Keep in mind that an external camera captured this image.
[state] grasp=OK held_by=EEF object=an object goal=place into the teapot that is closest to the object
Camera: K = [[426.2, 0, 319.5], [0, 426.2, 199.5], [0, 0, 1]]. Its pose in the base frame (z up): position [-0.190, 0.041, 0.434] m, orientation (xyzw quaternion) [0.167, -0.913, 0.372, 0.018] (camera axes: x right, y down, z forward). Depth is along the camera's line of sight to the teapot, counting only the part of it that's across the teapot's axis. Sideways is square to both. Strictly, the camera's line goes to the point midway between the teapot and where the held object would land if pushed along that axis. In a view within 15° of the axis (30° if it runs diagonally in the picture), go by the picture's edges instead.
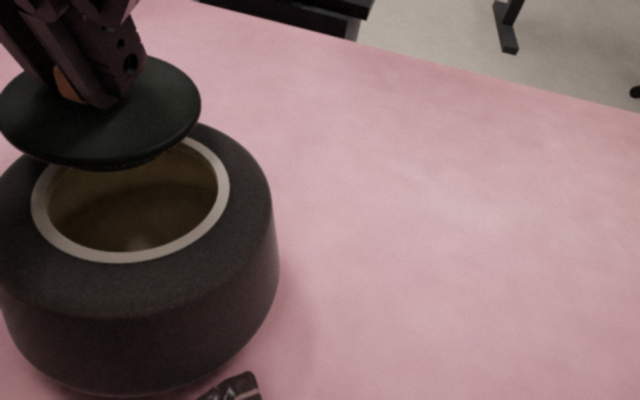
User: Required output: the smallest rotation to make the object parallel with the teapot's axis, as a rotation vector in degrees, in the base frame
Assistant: [0, 1, 0]
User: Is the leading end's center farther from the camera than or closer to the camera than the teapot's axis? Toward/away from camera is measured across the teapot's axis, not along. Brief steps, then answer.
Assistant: Leading end at (112,130), teapot at (136,186)
Gap along the axis ≈ 2.4 mm
Pushed straight in, it lands at (113,135)
Its miss has a component of 53.9 px farther from the camera
Scale that way ≈ 2.02 px/mm
Offset = 53.9 / 2.02 = 26.7 mm
Answer: farther
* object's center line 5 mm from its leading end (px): (109,118)
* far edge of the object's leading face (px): (104,95)
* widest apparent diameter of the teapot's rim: 174 px
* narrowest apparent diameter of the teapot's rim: 114 px
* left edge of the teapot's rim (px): (44,203)
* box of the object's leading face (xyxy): [43, 94, 176, 173]
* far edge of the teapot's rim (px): (123,136)
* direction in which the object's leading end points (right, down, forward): [-0.17, 0.66, 0.73]
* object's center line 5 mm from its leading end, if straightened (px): (109,118)
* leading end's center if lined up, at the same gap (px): (135,181)
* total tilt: 1 deg
